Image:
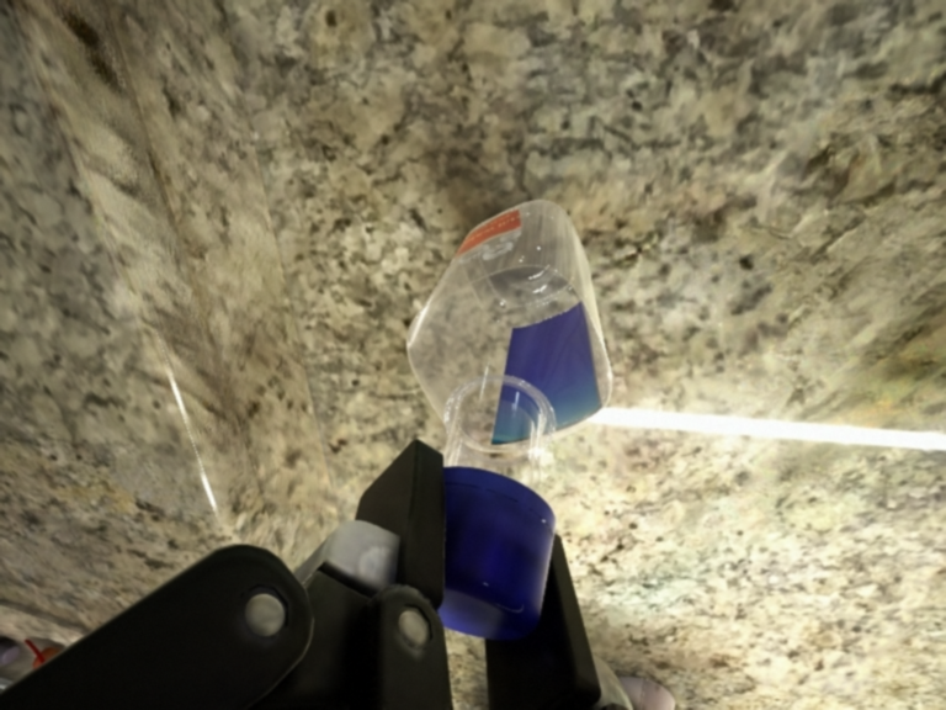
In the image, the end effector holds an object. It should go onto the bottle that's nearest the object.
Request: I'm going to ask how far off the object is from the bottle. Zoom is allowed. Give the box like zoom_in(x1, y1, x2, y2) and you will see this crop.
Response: zoom_in(380, 330, 710, 660)
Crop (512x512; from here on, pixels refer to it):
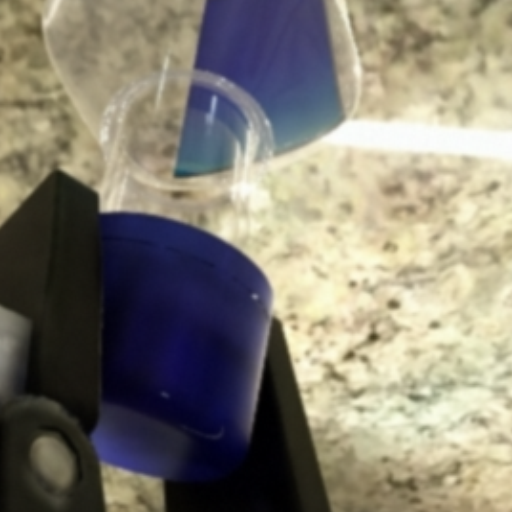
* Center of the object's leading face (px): (163, 274)
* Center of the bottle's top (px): (171, 221)
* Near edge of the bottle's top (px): (181, 159)
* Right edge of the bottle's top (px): (249, 236)
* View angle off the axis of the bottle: 43°
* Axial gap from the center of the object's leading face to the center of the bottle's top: 14.7 mm
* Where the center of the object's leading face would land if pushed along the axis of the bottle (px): (175, 204)
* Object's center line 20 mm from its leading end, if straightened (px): (141, 403)
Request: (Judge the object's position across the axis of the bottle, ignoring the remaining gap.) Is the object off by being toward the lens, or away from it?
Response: Toward the lens, 3.8 mm.
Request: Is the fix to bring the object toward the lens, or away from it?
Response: Away from the lens, 3.8 mm.
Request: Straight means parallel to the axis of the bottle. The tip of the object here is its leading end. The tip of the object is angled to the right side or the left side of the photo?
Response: It is angled to the right side.
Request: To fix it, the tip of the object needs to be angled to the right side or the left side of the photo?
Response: It needs to be angled to the left side.
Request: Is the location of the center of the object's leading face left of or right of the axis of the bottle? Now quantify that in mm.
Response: Right, 0.2 mm
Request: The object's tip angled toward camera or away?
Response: toward
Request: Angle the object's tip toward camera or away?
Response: away
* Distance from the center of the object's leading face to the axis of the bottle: 3.8 mm
